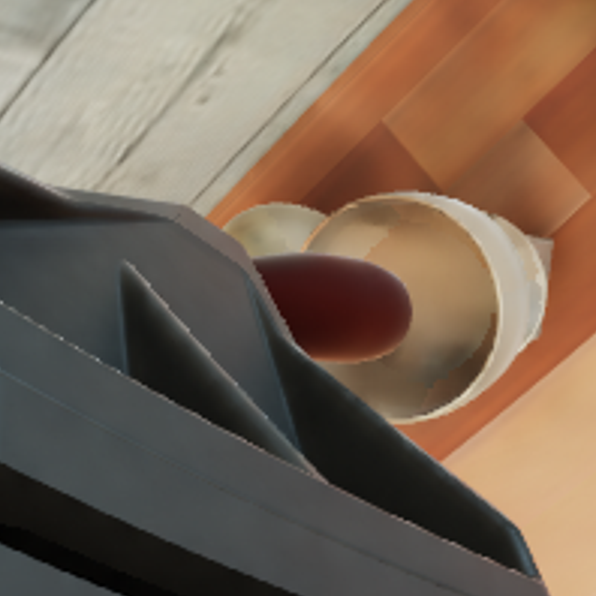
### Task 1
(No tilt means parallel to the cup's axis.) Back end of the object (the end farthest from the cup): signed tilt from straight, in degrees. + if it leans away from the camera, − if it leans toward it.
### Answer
5°
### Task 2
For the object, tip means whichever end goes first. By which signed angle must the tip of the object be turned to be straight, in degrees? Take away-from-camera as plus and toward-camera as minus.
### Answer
+5°
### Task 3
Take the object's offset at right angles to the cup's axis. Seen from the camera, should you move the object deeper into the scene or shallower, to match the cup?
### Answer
Deeper
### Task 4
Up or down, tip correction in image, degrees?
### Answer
Up 9°
